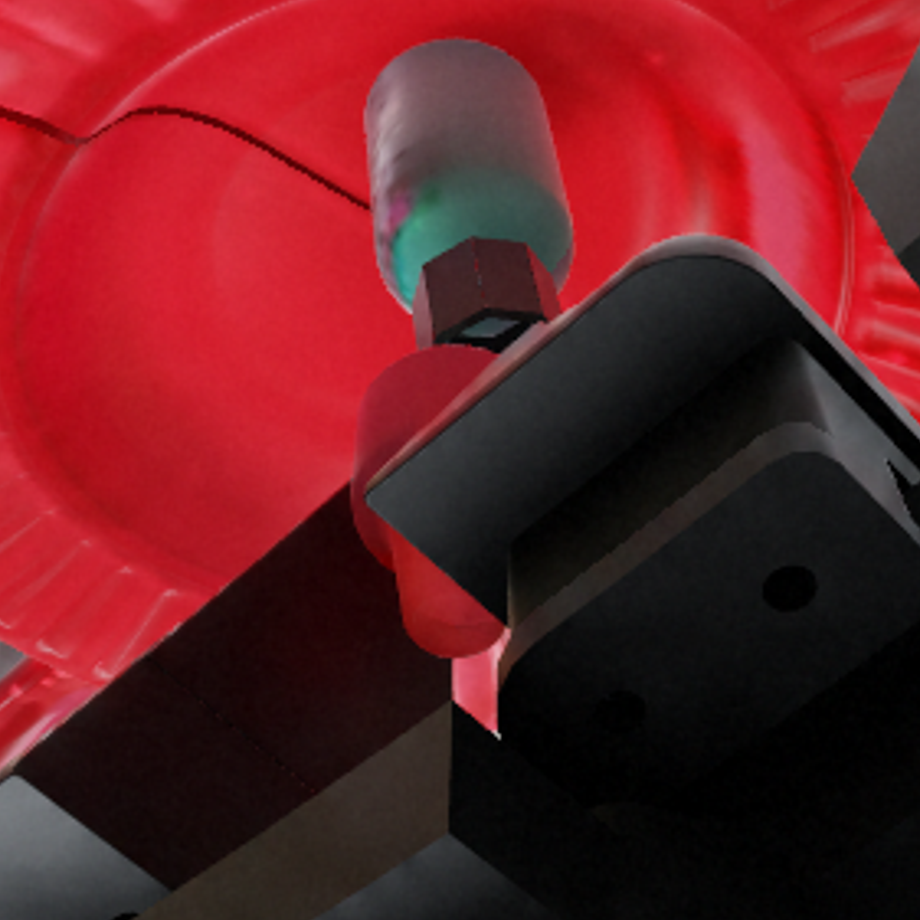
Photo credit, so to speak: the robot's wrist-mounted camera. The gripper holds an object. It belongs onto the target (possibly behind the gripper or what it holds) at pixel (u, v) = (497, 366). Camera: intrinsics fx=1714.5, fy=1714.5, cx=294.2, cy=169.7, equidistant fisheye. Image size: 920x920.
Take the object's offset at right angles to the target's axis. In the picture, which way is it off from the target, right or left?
left
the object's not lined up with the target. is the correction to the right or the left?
to the right
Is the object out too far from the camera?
No
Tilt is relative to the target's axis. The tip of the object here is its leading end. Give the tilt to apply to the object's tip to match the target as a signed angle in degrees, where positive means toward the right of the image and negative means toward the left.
-3°
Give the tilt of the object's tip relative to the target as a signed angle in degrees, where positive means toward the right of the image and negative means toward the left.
+3°
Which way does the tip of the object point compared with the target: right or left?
Right
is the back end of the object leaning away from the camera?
no
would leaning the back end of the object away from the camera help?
yes
